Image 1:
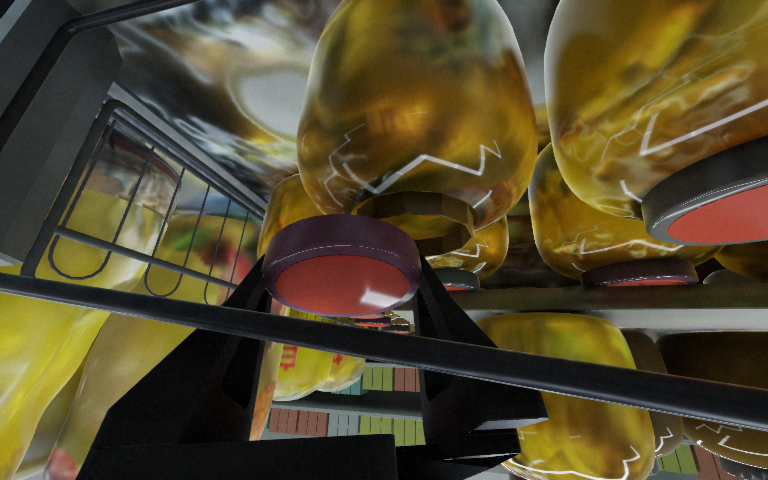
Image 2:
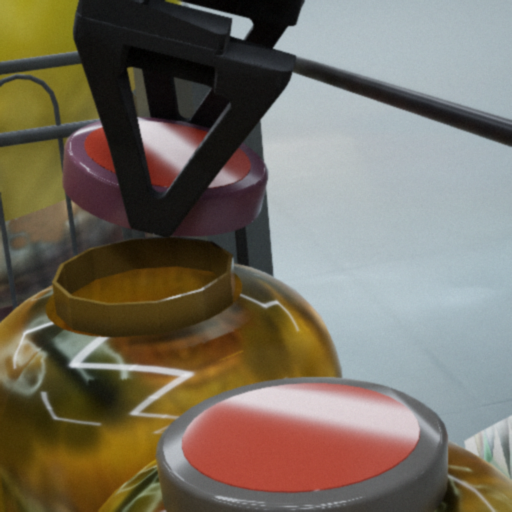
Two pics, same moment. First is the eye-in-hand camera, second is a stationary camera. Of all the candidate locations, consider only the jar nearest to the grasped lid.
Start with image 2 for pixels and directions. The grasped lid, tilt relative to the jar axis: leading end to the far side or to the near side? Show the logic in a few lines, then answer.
If it were straight, the grasped lid would be seen about 72° from end-on
It's seen about 66° from end-on
Its tail end leans 72 - 66 = 6° to the near side, so its leading end points to the far side
Answer: Far side

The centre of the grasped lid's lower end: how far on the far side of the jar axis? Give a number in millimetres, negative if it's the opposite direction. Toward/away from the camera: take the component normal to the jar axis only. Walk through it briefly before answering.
Image 2: leading end at (162, 191), jar at (143, 268)
Image 1: leading end at (345, 261), jar at (413, 239)
Let g be the gap along the axis, d the offset away from image 2's camera, and s the offset to the right in image 2
s ≈ 9.6 mm
In image 2 it looks 26.8 mm out along the axis: 0.93 g + 0.37 d = 26.8
In image 1 it looks -33.4 mm across the axis (right is positive): -1.0 d + 0.01 s = -33.4
Solving: g = 15.5 mm, d = 33.5 mm
Answer: 33.5

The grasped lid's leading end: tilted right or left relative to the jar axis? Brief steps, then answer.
Leading end at (162, 191)
10 mm back along its center line: (166, 166)
If it were straight, that would be at (159, 165)
The difference has a component of 6.4 px right
At about 2.8 px/mm, that's 6.4 / 2.8 = 2.3 mm
Its tail end leans asin(2.3 / 10) = 13° that way, so its leading end points left
Answer: Left
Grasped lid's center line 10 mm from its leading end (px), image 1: (344, 280)
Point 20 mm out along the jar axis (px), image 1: (413, 276)
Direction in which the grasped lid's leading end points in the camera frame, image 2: [-0.16, 0.89, 0.43]
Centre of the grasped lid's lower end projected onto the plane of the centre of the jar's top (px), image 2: (166, 232)
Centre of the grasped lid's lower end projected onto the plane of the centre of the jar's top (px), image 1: (347, 232)
